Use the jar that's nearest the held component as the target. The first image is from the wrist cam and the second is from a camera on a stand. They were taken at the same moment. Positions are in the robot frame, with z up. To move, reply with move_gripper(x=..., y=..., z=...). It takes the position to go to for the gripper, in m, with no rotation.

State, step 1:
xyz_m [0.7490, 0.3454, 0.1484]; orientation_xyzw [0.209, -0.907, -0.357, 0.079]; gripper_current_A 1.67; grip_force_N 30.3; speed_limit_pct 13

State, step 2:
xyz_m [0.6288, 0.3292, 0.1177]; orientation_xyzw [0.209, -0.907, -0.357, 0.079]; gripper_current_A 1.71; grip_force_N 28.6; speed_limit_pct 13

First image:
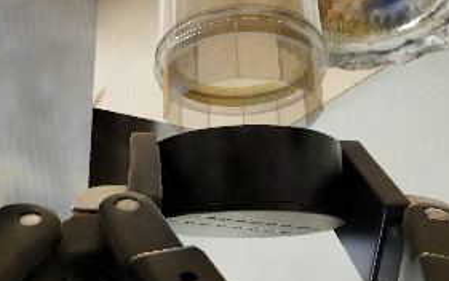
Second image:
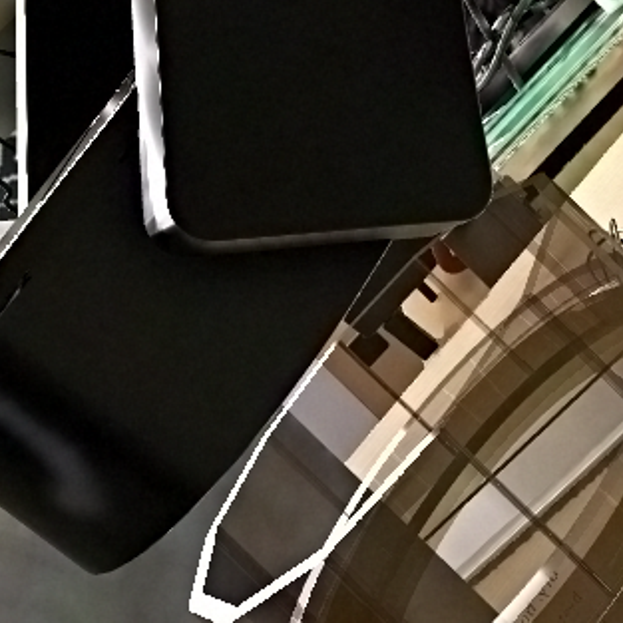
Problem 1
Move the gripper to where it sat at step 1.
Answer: move_gripper(x=0.7490, y=0.3454, z=0.1484)
